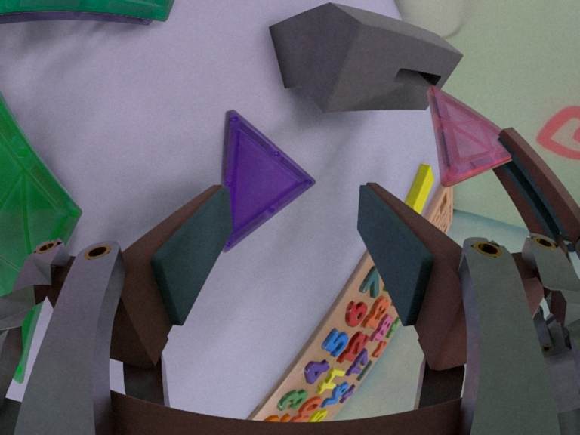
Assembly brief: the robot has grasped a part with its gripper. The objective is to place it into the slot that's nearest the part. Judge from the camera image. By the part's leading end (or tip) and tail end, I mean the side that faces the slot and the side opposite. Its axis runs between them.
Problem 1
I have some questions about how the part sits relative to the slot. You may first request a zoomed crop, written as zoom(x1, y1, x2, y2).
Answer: zoom(340, 20, 510, 190)
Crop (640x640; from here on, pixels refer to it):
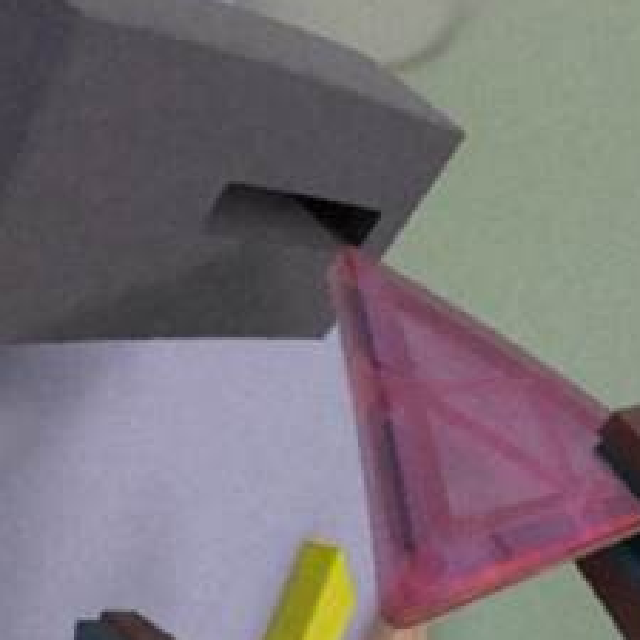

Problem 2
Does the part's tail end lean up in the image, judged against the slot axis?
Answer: yes

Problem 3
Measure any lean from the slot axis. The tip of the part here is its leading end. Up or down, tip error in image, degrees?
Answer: Down 3.3°

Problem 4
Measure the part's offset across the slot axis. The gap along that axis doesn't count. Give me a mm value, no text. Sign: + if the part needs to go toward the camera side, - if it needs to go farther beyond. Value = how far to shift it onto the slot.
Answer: -2

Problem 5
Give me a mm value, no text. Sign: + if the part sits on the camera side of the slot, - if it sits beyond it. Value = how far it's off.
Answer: 2

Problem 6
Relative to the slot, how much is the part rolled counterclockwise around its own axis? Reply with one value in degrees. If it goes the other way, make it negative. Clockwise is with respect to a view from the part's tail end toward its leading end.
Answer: 1.2

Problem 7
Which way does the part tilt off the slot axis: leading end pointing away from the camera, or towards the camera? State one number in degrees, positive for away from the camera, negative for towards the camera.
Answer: 1.3
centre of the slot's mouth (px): (299, 221)
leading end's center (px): (337, 259)
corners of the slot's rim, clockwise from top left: (227, 181), (384, 211), (355, 254), (196, 235)
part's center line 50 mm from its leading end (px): (591, 522)
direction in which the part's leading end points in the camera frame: [-0.42, -0.81, 0.42]
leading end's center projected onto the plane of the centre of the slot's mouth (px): (292, 216)
